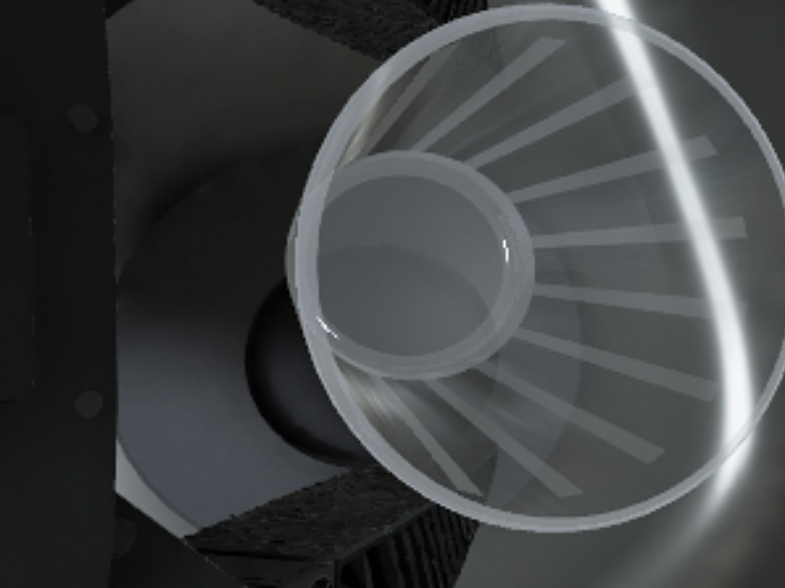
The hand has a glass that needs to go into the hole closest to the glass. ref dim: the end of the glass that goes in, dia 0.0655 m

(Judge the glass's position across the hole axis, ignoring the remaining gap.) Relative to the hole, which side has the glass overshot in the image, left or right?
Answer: Right
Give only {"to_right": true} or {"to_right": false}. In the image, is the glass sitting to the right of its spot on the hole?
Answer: {"to_right": true}
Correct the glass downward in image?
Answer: Yes
